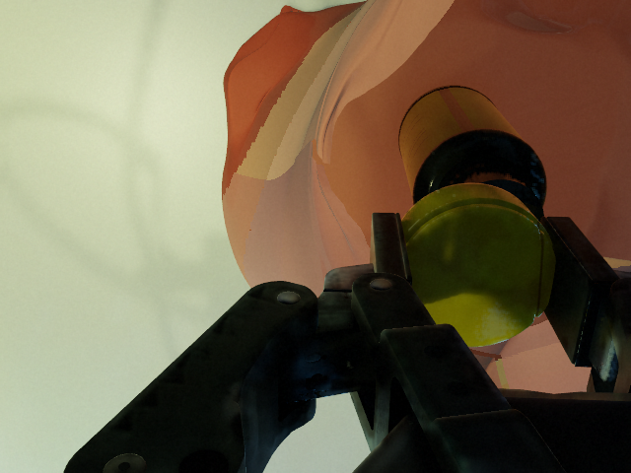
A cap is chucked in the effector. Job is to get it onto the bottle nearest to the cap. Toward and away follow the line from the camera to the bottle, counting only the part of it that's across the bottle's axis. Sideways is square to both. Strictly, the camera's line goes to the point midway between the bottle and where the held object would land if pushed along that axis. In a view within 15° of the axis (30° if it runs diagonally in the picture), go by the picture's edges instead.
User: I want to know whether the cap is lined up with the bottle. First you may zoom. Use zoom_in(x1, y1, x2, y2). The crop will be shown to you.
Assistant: zoom_in(300, 30, 600, 330)
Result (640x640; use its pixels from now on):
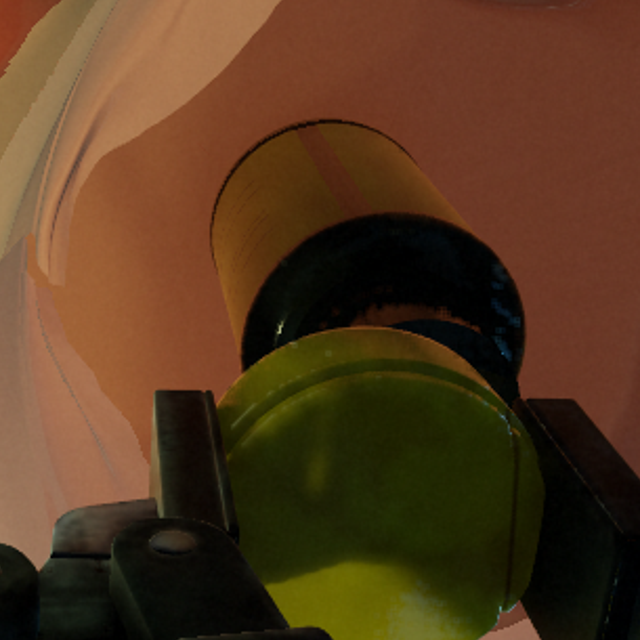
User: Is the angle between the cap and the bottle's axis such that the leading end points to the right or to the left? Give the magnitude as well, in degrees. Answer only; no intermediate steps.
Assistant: left, 1°
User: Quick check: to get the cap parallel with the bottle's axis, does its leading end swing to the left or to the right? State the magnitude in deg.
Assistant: right, 1°
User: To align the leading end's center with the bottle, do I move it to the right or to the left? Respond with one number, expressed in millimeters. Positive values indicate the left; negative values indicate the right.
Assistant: -11.4
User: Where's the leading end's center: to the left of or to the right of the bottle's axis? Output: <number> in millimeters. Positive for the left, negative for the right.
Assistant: 11.4
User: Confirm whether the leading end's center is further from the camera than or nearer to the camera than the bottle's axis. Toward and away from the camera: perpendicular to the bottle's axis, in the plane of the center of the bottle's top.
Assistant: nearer
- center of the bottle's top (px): (415, 415)
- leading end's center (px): (351, 474)
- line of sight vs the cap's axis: 28°
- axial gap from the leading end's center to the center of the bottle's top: 43.8 mm
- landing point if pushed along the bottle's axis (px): (303, 346)
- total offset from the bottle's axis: 21.9 mm
